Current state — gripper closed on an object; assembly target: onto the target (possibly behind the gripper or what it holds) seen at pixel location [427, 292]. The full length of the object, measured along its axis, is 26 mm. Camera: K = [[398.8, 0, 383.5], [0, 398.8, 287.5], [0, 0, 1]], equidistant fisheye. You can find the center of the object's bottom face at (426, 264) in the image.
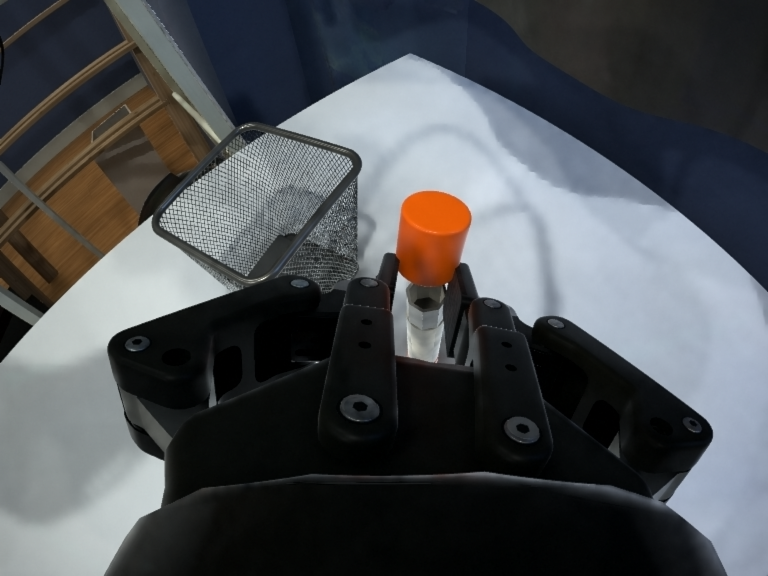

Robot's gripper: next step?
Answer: Tilt the object's tail end 7.0 deg left and 14.3 deg toward the camera, pivoting on its leading end. Shift the object 1.6 mm away from the camera. Then guide it straight on.
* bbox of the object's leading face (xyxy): [394, 243, 457, 288]
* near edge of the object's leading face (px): (426, 288)
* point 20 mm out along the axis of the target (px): (427, 270)
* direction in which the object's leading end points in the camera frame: [-0.06, 0.66, 0.75]
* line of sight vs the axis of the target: 26.9 deg
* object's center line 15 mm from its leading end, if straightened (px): (426, 242)
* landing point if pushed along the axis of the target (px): (425, 296)
